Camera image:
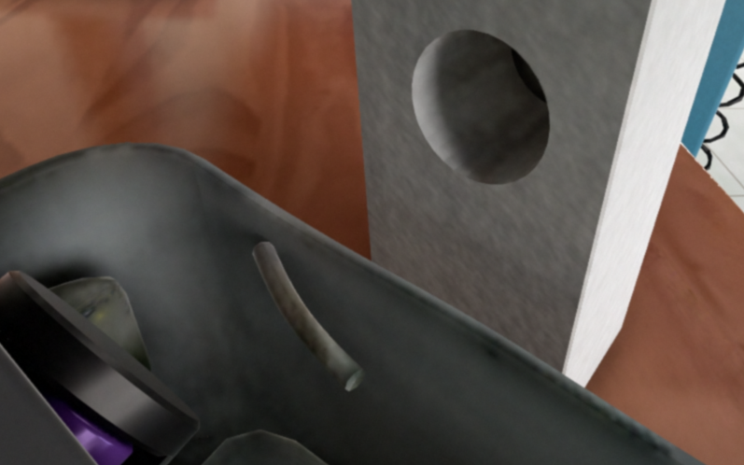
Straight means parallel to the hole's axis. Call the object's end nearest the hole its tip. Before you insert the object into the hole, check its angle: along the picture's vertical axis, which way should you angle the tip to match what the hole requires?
Down
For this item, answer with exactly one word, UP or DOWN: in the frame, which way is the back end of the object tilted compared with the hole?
DOWN
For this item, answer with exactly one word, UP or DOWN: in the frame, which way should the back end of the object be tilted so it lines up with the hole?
UP
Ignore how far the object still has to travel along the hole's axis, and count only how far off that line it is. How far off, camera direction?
3.3 mm too far from the camera.
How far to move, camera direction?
3.3 mm toward the camera.
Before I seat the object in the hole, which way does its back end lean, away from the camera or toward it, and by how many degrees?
Away from the camera, by 13.2 degrees.
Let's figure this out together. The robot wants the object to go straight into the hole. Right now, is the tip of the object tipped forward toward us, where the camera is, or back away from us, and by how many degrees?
Forward toward us, 13.2 degrees.
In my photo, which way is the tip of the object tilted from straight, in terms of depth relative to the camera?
Toward the camera
